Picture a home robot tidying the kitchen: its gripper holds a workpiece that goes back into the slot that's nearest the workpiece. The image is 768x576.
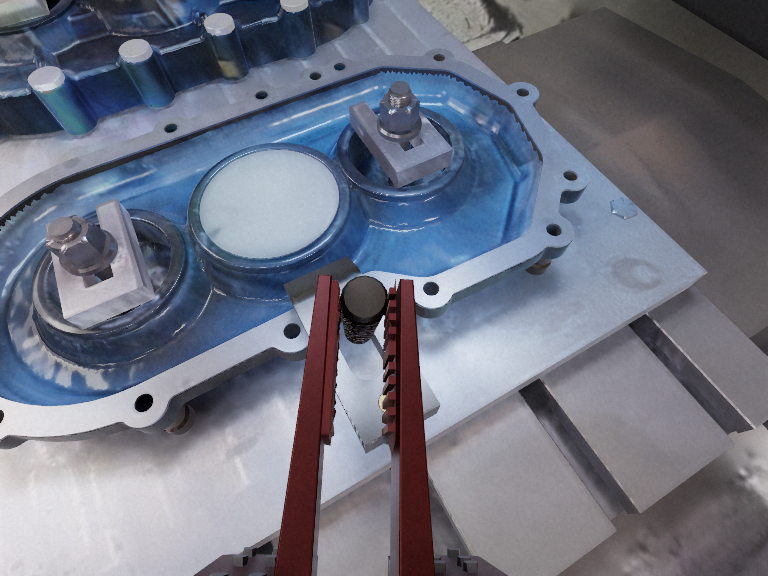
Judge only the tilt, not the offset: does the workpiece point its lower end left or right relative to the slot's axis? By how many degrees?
2° left

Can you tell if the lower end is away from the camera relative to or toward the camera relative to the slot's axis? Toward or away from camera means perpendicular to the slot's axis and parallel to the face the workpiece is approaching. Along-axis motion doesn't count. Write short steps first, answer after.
Lower end at (358, 329), slot at (354, 335)
Gap along the axis ≈ 4.5 mm
Pushed straight in, it lands at (359, 332)
Its miss has a component of 2.3 px away from the camera
Scale that way ≈ 1.84 px/mm
Offset = 2.3 / 1.84 = 1.2 mm
So: away

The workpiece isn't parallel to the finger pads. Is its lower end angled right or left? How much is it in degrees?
0°

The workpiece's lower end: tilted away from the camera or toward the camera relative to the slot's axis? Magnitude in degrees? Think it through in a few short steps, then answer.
Lower end at (358, 329)
50 mm back along its center line: (361, 314)
If it were straight, that would be at (350, 278)
The difference has a component of 34.3 px toward the camera
At about 2.28 px/mm, that's 34.3 / 2.28 = 15.0 mm
Its top leans asin(15.0 / 50) = 17° that way, so its lower end points away from the camera
So: 17° away
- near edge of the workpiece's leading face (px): (361, 344)
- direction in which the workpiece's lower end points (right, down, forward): [-0.08, 0.21, 0.98]
